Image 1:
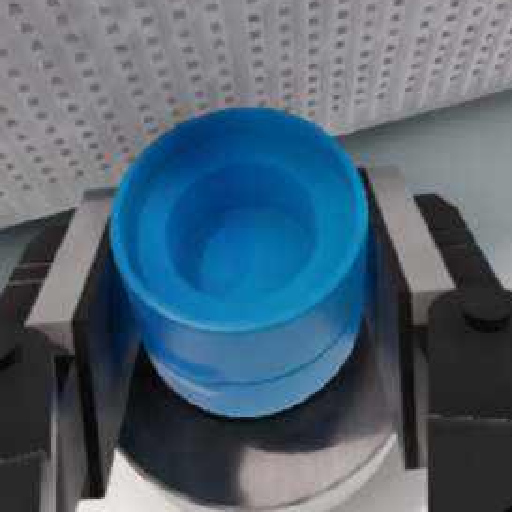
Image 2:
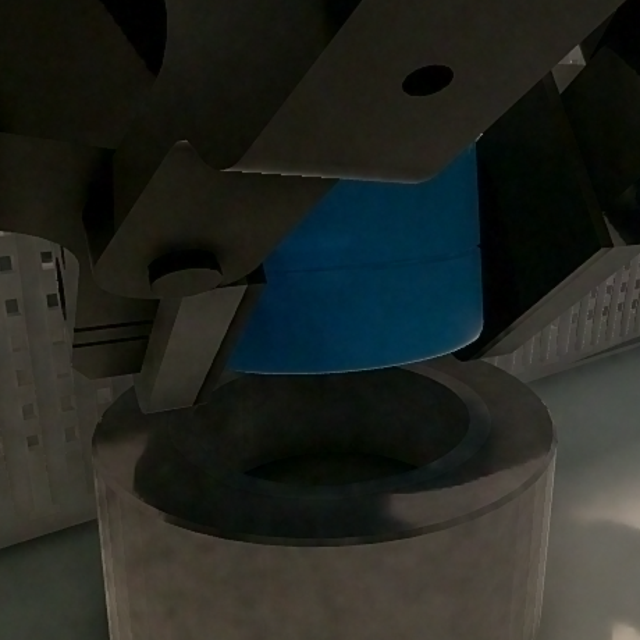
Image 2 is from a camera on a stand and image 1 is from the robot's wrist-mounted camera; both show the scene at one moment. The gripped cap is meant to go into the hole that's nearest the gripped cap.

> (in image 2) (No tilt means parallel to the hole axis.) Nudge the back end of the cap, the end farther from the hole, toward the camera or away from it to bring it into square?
Toward the camera

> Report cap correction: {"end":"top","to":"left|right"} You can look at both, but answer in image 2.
{"end":"top","to":"right"}

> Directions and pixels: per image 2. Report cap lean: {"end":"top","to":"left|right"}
{"end":"top","to":"left"}

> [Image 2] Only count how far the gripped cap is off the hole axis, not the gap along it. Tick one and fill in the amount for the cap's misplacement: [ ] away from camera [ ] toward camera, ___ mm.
Toward camera, 3.0 mm

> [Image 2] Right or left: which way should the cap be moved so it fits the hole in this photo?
left

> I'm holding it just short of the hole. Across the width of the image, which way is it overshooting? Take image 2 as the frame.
To the right.
